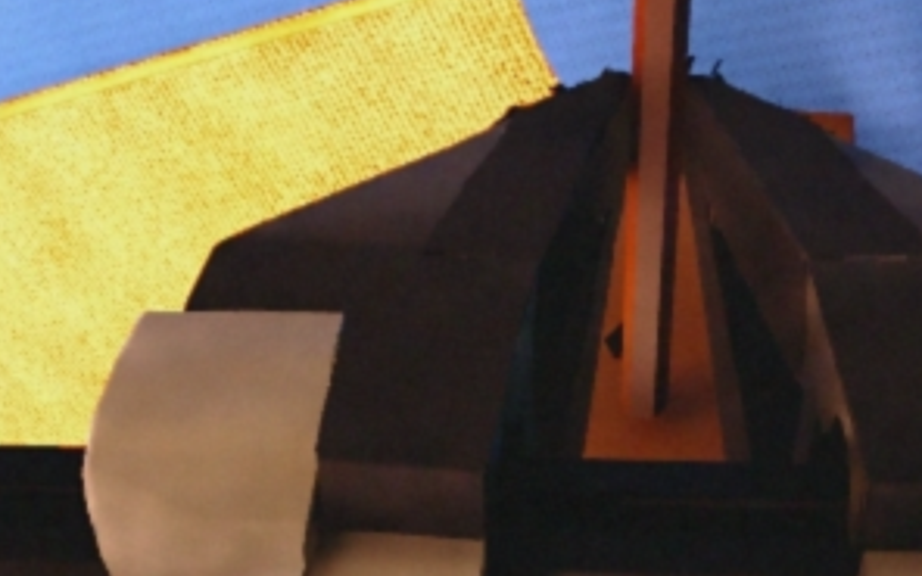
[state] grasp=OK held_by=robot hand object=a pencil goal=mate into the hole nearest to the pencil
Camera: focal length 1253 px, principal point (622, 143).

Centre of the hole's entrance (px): (634, 340)
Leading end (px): (643, 405)
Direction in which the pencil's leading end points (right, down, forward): [-0.03, 0.84, 0.54]
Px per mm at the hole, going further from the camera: 4.1
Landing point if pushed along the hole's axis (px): (645, 415)

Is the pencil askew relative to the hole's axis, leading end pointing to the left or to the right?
Left
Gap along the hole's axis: 2.1 mm
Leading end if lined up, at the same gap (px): (633, 330)

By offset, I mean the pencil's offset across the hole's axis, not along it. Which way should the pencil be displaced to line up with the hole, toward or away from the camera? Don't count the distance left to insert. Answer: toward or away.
away

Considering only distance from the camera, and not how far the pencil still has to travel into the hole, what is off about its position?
It is too close to the camera
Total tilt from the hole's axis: 9°
